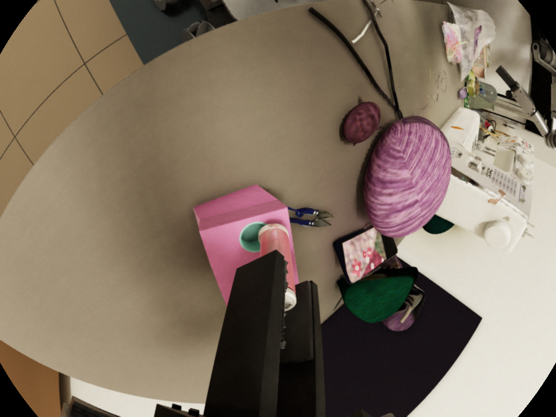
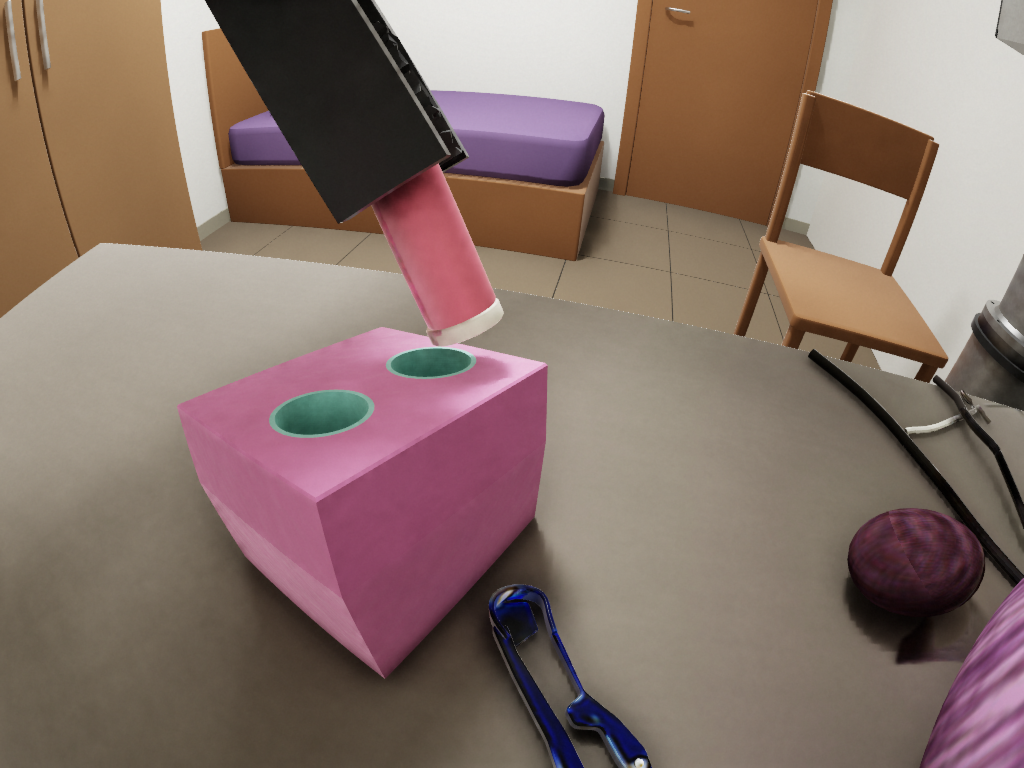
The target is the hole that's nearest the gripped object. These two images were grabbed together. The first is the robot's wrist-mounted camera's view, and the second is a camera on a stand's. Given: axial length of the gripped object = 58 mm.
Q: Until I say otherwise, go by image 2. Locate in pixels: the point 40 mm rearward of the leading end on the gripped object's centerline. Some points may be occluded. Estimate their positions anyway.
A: [405, 190]
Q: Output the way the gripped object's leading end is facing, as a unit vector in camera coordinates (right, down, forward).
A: [0.37, 0.85, 0.38]
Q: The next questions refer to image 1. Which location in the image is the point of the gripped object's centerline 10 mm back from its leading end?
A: [273, 243]
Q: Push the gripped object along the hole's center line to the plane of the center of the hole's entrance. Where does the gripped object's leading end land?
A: [269, 229]
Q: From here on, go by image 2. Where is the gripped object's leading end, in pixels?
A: [467, 328]
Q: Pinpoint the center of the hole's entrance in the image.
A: [430, 361]
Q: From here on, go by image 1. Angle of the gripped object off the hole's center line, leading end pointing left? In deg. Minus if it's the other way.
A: -15
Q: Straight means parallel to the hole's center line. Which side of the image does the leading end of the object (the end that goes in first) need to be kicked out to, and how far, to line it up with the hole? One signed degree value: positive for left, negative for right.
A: 15°
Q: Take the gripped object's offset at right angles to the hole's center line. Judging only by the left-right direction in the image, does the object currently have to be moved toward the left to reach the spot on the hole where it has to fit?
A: Yes
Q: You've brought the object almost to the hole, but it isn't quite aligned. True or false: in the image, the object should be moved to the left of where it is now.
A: True
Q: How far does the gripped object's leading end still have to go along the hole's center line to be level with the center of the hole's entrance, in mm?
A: 10.5 mm
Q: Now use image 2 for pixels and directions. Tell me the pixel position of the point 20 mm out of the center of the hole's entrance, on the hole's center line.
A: [426, 292]
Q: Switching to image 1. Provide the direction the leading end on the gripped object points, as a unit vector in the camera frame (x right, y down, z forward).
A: [-0.05, -0.53, 0.84]
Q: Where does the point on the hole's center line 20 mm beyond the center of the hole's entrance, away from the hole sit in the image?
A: [263, 249]
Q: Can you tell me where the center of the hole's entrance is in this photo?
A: [256, 237]
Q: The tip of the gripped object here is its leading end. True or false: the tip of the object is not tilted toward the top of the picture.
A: False
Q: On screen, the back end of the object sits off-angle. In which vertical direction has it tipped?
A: Down
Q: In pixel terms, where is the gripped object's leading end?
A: [273, 234]
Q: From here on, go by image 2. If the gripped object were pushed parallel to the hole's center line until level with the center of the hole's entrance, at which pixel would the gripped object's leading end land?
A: [469, 365]
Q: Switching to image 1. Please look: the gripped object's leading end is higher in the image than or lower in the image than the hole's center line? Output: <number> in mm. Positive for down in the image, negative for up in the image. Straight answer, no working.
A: -5.3
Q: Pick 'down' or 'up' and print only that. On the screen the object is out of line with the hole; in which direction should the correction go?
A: down
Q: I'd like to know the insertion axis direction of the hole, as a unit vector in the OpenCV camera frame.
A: [-0.31, -0.28, 0.91]
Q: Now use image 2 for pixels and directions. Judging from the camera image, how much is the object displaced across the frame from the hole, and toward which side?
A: 10.6 mm toward the right
